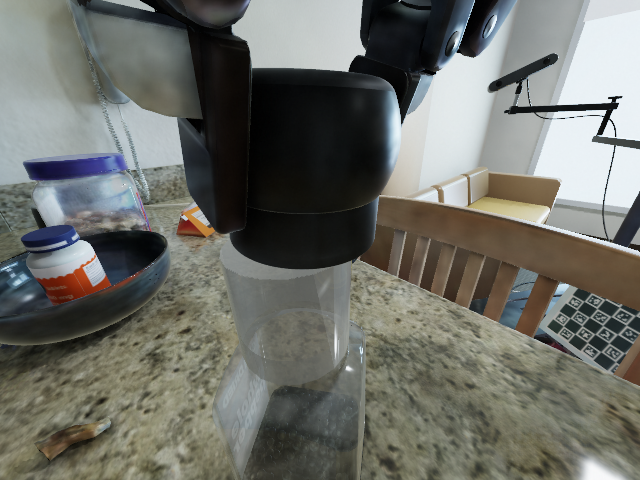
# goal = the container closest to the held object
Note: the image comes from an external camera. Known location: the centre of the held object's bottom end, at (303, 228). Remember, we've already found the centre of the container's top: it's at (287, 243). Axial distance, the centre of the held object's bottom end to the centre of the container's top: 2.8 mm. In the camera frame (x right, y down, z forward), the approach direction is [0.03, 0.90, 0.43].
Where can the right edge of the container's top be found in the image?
(350, 237)
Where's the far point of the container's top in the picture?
(287, 220)
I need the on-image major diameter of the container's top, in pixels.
134 px
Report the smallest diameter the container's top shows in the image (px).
58 px
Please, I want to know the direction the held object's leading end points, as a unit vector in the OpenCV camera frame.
[-0.03, 0.87, 0.49]
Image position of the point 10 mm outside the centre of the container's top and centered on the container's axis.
(284, 214)
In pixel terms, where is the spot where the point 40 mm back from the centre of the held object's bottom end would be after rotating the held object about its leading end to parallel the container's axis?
(294, 92)
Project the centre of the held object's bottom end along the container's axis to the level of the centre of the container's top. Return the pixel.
(304, 236)
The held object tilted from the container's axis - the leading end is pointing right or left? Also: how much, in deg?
Left, 3°
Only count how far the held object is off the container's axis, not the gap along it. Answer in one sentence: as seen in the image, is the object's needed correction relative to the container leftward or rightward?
Its needed correction is leftward.
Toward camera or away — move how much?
4.3 mm toward the camera.
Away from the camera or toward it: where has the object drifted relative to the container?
Away from it
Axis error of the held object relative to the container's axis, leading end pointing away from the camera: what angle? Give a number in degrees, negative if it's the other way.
4
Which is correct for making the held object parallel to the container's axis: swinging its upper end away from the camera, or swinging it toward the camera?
Away
